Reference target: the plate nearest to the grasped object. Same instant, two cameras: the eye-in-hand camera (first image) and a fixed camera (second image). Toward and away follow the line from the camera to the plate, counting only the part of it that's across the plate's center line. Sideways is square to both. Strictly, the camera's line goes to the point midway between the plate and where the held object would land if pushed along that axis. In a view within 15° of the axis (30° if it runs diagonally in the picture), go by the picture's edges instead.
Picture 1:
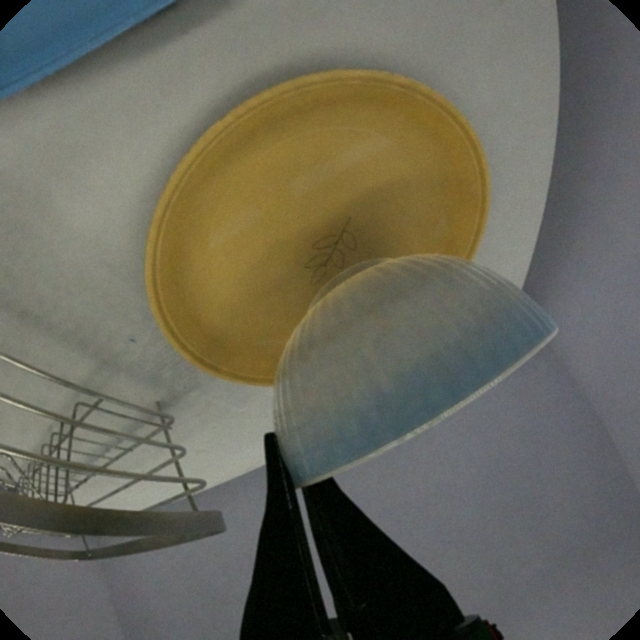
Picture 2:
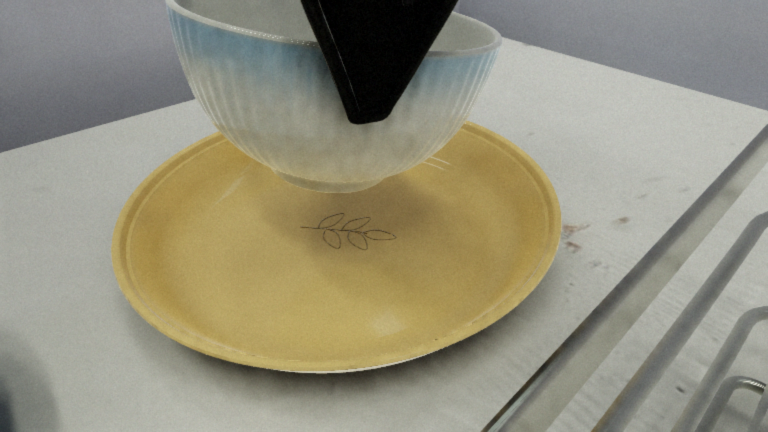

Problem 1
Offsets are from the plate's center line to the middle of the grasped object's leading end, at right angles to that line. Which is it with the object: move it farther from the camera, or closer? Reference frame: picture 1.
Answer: Move it farther from the camera, 7.9 mm.
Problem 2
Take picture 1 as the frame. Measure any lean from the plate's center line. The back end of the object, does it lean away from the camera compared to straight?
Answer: Yes
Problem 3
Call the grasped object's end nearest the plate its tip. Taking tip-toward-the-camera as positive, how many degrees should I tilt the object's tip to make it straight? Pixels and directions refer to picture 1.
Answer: -10 degrees
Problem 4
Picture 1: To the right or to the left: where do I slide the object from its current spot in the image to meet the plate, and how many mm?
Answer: To the right, 3.5 mm
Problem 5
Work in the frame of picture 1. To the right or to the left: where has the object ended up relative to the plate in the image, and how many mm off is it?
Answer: To the left, 3.5 mm
